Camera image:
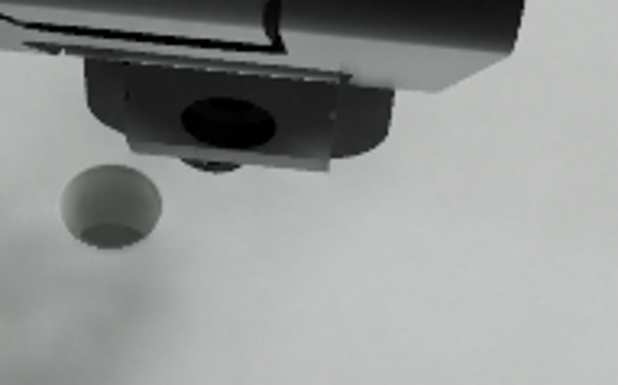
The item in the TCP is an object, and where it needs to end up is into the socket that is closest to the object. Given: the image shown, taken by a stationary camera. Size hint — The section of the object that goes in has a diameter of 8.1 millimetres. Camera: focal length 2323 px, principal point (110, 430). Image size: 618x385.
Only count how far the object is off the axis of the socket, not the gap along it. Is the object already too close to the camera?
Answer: Yes
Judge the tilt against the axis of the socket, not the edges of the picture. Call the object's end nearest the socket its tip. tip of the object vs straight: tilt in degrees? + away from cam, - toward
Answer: +6.7°
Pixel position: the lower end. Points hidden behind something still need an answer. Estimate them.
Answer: (213, 133)
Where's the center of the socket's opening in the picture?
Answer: (110, 205)
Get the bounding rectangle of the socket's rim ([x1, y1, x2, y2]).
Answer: [60, 165, 160, 247]
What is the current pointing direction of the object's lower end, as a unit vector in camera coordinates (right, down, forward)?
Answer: [-0.11, 0.39, 0.91]
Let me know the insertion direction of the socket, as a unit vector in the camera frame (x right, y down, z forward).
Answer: [0.00, 0.50, 0.87]
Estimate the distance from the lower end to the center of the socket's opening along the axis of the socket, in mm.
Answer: 12.2 mm
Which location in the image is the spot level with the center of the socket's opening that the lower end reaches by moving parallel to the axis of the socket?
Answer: (208, 218)
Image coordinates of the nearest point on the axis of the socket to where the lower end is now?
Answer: (110, 120)
